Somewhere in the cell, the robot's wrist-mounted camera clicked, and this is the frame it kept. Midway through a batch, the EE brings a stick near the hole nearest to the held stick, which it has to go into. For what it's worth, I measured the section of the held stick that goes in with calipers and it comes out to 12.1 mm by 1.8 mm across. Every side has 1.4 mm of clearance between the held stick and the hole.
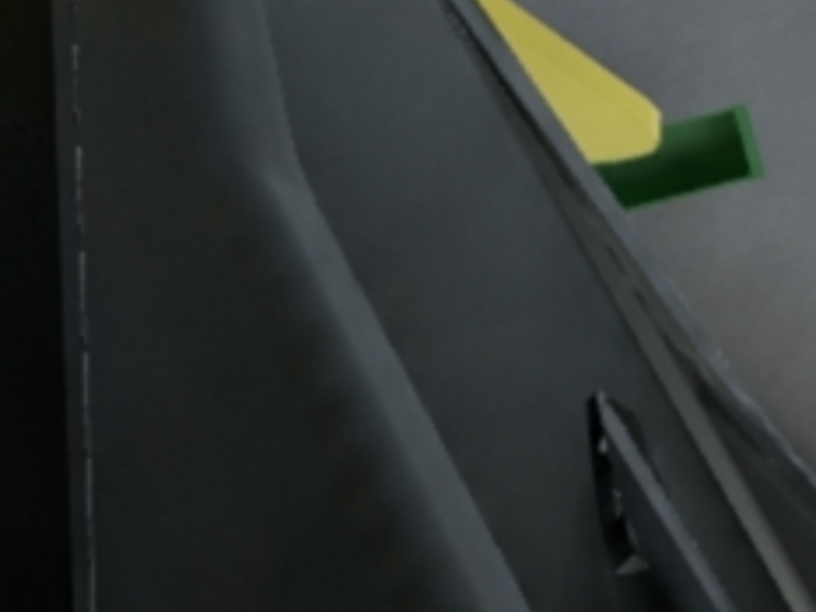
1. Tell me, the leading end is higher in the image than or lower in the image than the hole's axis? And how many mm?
higher, 0.1 mm
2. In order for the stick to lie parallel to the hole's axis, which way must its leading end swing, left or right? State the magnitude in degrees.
left, 10 degrees
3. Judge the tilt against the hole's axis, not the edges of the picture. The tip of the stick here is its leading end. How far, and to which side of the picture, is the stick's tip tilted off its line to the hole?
10° to the right
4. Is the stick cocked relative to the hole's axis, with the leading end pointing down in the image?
yes
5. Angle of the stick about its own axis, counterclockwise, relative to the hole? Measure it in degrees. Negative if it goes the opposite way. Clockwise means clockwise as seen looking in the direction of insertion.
-12
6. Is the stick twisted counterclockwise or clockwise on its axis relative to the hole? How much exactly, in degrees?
clockwise, 12 degrees
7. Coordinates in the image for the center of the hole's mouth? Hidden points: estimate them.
(637, 170)
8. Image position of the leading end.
(602, 147)
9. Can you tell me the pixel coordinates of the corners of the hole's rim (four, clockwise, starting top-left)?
(528, 166), (734, 109), (752, 175), (542, 230)
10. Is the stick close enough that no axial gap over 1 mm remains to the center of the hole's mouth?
no
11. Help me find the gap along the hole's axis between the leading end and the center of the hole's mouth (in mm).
7.6 mm
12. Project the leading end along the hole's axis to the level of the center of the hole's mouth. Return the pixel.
(636, 170)
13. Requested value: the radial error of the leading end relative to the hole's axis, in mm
0.1 mm
